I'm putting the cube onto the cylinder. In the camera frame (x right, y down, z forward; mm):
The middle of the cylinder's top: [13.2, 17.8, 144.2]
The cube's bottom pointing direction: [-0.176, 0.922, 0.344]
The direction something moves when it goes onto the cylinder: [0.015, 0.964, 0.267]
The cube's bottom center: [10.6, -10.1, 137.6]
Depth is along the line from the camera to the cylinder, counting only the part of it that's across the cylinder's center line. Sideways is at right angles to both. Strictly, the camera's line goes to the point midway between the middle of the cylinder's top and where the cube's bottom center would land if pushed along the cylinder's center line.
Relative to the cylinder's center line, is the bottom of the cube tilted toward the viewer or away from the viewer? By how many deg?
Away, 4°
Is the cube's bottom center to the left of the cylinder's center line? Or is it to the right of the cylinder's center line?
Left
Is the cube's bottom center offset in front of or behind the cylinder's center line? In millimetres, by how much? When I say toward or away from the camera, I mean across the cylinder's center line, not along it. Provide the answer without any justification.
Behind, 1 mm
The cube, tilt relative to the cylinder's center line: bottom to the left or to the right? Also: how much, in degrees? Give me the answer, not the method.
Left, 11°
